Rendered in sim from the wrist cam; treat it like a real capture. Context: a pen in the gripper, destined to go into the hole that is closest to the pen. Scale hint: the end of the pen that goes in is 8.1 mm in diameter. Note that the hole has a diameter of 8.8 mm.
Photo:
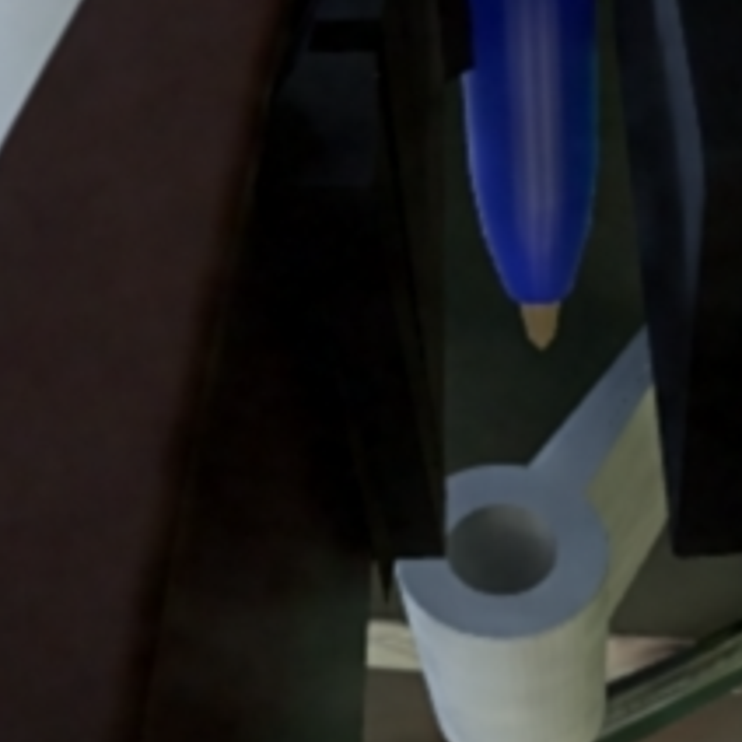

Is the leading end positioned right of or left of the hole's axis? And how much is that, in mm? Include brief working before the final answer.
Leading end at (542, 350), hole at (501, 549)
Gap along the axis ≈ 17.4 mm
Pushed straight in, it lands at (546, 462)
Its miss has a component of 51.7 px right
Scale that way ≈ 12.37 px/mm
Offset = 51.7 / 12.37 = 4.2 mm
Answer: Right, 4.2 mm
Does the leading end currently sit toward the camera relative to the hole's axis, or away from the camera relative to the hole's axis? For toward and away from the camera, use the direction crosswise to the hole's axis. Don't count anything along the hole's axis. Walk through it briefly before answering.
Leading end at (542, 350), hole at (501, 549)
Gap along the axis ≈ 17.4 mm
Pushed straight in, it lands at (546, 462)
Its miss has a component of 84.5 px away from the camera
Scale that way ≈ 10.0 px/mm
Offset = 84.5 / 10.0 = 8.4 mm
Answer: Away
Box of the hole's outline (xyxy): [445, 504, 557, 595]
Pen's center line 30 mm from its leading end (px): (527, 40)
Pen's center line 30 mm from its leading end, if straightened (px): (531, 59)
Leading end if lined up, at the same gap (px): (490, 445)
